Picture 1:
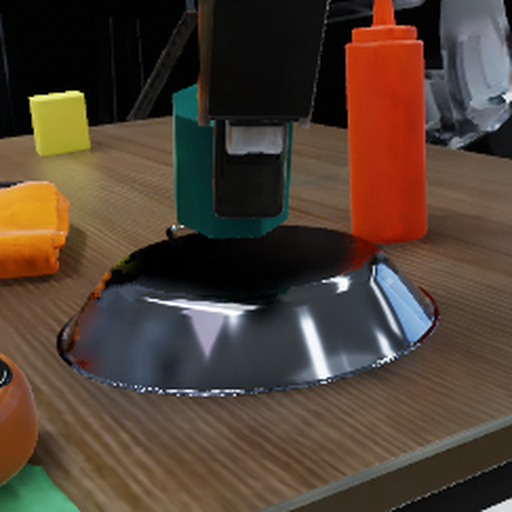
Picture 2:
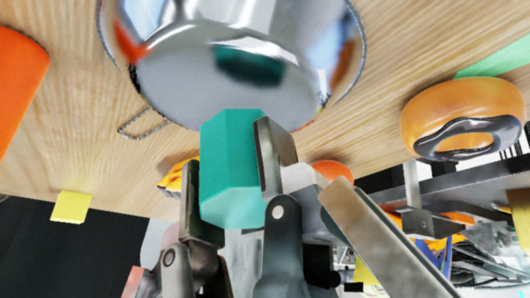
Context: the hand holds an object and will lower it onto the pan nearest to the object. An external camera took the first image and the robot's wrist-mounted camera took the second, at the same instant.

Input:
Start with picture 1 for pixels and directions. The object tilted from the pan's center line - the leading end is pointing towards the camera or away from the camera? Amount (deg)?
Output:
16 degrees away

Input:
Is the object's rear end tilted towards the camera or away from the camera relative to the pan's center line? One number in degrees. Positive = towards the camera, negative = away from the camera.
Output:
+16

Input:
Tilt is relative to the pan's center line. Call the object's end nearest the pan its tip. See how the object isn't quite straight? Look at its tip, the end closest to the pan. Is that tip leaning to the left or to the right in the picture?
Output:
Left

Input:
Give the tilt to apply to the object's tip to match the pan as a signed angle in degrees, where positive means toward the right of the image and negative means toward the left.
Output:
+5°

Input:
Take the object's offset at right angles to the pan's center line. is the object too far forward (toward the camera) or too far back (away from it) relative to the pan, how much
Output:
too far forward, 5 mm

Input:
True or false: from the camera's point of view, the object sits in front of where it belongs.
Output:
True
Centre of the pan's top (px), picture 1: (248, 255)
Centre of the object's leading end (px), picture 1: (230, 210)
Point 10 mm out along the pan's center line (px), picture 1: (246, 227)
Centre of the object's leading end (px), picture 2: (239, 135)
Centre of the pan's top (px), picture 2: (229, 102)
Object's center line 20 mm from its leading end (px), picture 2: (242, 170)
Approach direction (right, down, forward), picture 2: [0.07, -0.91, 0.41]
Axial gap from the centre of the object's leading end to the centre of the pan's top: 18 mm
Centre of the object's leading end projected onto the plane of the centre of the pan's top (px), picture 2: (243, 104)
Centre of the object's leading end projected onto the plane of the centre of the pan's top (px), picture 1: (234, 260)

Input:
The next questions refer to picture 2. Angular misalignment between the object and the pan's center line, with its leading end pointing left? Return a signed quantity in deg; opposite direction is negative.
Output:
+9
